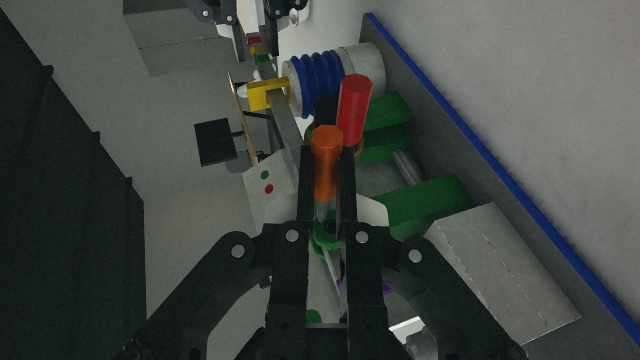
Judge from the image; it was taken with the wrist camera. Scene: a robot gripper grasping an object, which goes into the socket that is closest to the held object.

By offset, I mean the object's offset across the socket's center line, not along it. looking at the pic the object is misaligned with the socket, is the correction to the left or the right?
to the right

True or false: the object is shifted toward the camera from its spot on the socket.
False

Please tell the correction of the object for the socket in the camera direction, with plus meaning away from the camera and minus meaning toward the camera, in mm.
-2.0 mm
